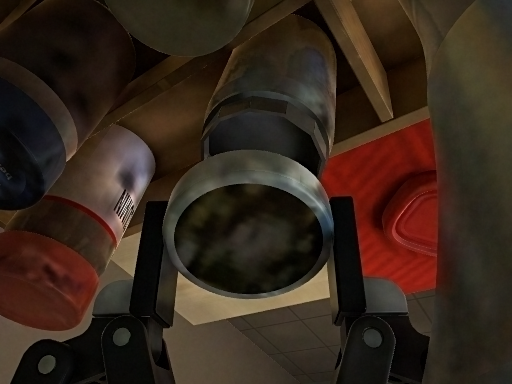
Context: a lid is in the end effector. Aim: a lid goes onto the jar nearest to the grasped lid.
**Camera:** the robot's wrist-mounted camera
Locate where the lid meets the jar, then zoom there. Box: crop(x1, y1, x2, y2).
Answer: crop(150, 30, 430, 310)
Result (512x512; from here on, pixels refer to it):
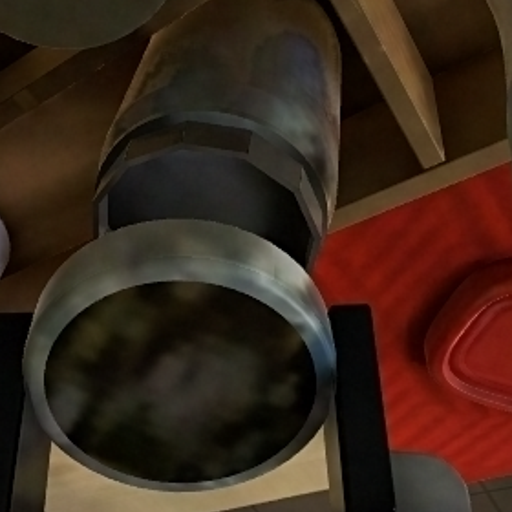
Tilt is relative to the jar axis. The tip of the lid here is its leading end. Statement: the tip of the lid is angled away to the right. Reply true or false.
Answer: false
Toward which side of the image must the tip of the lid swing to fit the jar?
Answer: Right
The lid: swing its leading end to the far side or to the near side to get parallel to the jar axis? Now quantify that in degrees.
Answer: 9° to the near side
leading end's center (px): (182, 346)
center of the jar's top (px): (203, 243)
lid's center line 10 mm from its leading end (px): (181, 384)
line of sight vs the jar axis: 41°
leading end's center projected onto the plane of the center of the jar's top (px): (204, 244)
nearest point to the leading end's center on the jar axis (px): (181, 345)
